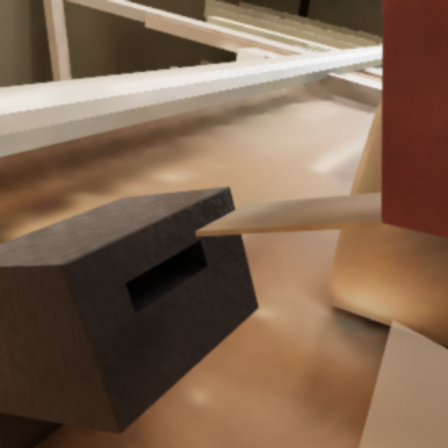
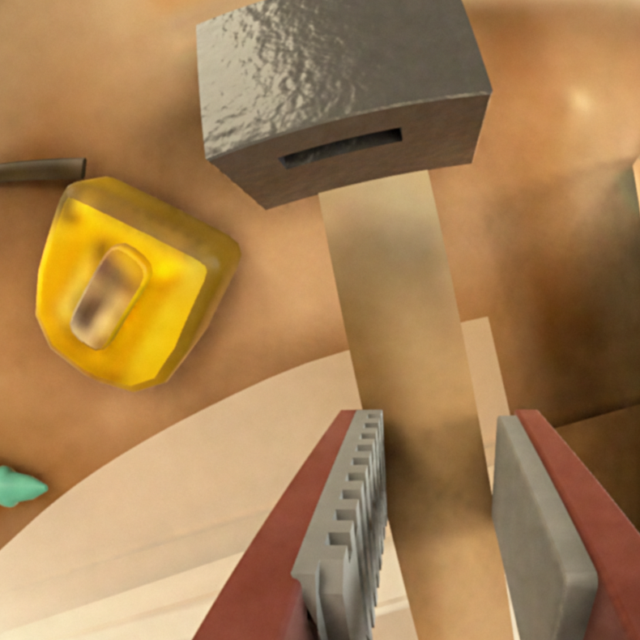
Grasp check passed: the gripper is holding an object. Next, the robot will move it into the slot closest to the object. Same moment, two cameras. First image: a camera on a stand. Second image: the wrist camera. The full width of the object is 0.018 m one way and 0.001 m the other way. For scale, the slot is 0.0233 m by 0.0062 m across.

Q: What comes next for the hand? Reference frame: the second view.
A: Shift the object 4 mm left and 10 mm farther from the camera. Then slide it straight in.
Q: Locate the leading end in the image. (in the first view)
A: [223, 218]
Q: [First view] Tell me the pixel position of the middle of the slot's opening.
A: [170, 273]
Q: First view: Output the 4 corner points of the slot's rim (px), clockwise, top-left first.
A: [125, 283], [200, 240], [207, 266], [135, 313]
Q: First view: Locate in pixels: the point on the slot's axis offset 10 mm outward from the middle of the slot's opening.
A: [210, 273]
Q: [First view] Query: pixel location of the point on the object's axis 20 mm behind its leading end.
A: [315, 212]
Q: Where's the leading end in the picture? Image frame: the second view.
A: [372, 181]
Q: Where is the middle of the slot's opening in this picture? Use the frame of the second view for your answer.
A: [341, 147]
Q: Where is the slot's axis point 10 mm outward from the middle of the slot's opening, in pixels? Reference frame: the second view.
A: [350, 192]
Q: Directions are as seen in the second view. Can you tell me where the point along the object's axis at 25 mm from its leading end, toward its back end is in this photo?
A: [402, 324]
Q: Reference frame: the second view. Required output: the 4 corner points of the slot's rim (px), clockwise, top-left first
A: [277, 157], [401, 126], [402, 141], [286, 169]
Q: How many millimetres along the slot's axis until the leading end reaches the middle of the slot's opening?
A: 13 mm
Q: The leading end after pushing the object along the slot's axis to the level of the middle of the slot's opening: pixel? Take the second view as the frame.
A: [359, 118]
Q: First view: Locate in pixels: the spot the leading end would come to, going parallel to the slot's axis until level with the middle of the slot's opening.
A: [172, 222]
